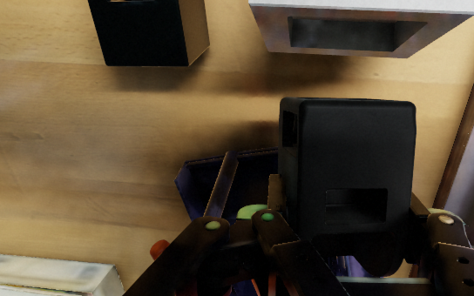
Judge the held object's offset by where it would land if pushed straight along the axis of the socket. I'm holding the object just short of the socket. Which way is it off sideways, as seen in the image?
Left.

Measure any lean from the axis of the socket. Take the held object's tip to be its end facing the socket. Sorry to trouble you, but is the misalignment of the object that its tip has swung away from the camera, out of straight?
No

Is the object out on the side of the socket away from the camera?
Yes

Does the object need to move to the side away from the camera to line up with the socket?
No

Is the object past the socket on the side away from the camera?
Yes
